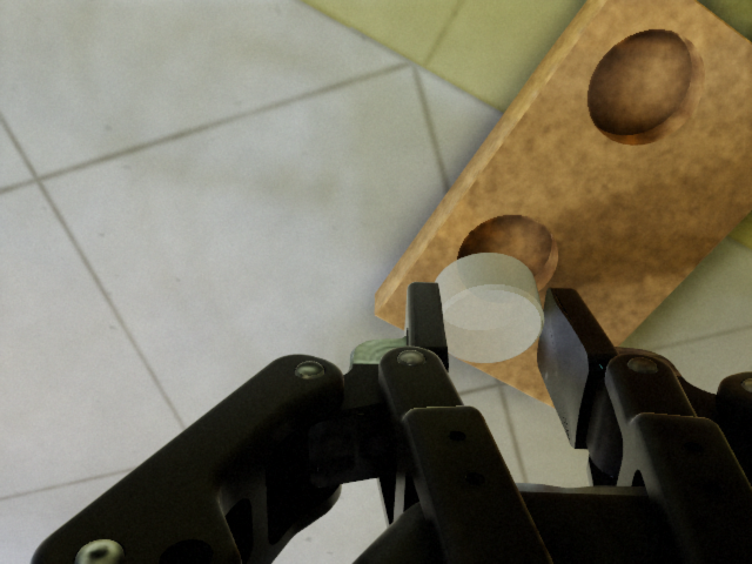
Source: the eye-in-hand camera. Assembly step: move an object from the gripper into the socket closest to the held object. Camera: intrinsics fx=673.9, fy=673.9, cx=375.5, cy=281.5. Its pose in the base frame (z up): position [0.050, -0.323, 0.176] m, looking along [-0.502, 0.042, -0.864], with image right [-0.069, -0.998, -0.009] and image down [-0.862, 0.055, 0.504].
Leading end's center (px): (483, 293)
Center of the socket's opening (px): (507, 260)
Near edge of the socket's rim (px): (495, 217)
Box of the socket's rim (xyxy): [456, 214, 557, 303]
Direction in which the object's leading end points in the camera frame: [0.01, -0.65, 0.76]
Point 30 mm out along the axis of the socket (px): (527, 321)
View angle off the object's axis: 42.0°

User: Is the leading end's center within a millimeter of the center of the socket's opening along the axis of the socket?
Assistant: No
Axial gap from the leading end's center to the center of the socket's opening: 13 mm
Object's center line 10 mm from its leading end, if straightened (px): (488, 314)
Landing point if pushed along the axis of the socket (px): (477, 268)

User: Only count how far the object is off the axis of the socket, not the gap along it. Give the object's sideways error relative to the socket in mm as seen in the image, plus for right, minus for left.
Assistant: -8 mm

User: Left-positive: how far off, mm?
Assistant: 8 mm

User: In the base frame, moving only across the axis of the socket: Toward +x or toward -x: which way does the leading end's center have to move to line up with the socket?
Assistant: +x

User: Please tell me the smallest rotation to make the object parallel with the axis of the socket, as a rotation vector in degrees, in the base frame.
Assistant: [1, 10, 0]

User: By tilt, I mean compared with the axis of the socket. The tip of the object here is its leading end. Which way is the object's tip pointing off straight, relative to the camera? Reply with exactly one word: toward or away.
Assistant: toward

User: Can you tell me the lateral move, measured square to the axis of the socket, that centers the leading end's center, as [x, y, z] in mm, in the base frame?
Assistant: [2.0, -8.2, 0.0]

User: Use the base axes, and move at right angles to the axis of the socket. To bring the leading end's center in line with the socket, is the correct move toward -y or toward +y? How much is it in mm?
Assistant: -y, 8 mm

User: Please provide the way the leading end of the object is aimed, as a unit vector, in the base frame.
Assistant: [0.17, -0.02, -0.98]
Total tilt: 10.1°
